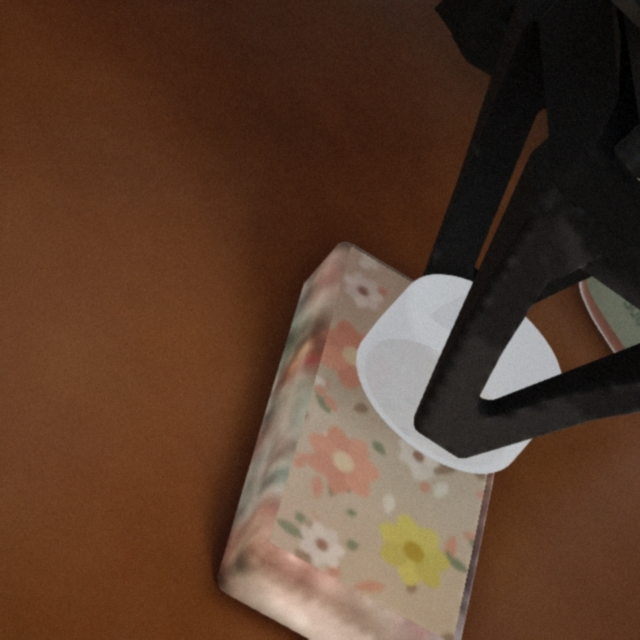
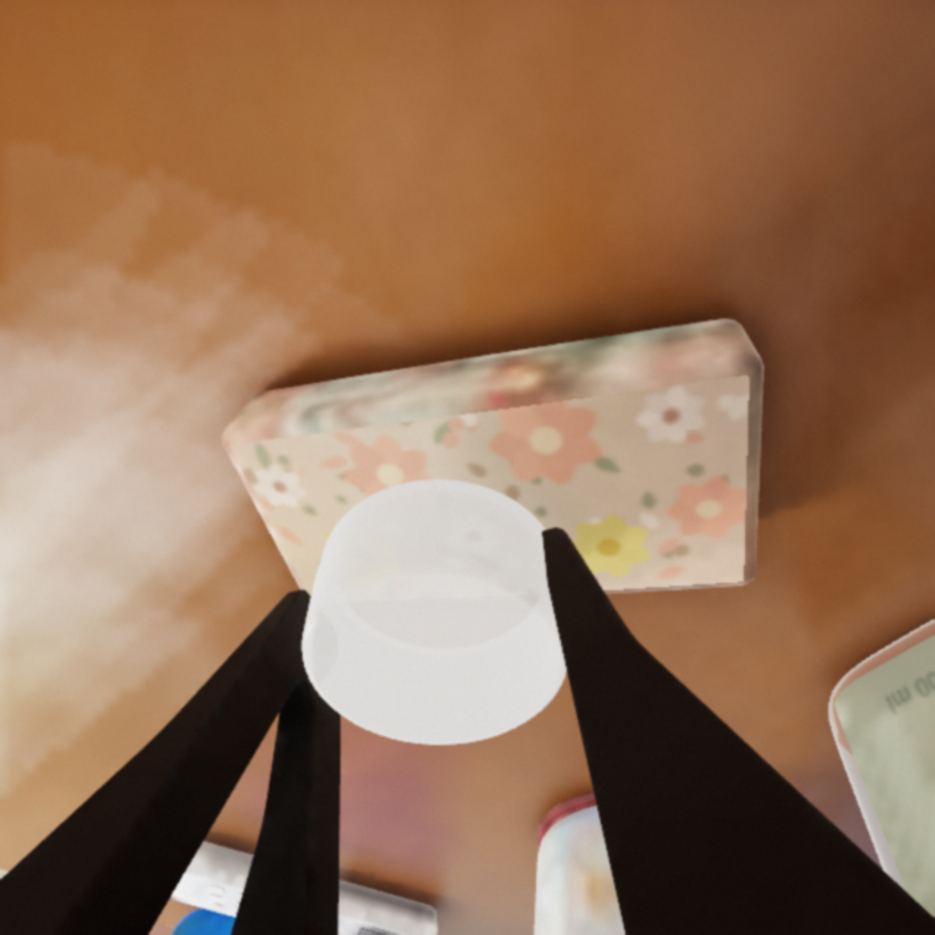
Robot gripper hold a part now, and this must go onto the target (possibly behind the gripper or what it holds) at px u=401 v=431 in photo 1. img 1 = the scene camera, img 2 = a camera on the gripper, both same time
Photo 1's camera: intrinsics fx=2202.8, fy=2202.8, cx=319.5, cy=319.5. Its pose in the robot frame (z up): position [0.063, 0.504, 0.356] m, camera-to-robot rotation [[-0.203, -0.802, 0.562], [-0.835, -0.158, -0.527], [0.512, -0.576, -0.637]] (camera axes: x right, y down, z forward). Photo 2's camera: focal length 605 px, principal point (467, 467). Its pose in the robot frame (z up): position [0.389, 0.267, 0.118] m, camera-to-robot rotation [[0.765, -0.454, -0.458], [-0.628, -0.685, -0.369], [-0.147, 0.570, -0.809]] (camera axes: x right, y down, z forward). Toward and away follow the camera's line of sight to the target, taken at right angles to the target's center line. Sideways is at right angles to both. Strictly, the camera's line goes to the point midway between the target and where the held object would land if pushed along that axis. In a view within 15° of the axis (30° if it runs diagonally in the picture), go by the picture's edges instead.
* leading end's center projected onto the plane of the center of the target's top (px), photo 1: (391, 446)
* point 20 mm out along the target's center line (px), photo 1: (448, 384)

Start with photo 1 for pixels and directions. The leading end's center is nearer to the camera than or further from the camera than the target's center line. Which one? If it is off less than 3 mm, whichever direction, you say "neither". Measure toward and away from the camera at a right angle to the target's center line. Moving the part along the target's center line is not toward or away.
nearer

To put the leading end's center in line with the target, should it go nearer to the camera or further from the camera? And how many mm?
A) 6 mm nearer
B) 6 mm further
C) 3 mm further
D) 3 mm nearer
B
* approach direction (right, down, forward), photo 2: [0.15, -0.57, 0.81]
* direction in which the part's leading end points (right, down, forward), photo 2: [0.01, -0.53, 0.85]
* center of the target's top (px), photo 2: (488, 514)
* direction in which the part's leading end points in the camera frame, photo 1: [-0.51, 0.68, 0.53]
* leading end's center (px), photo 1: (436, 401)

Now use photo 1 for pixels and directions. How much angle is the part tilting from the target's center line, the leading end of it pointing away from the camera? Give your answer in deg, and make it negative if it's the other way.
-7

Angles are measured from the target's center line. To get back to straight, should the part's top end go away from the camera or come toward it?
Toward
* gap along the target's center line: 19 mm
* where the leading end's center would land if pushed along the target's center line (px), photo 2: (457, 511)
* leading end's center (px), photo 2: (441, 576)
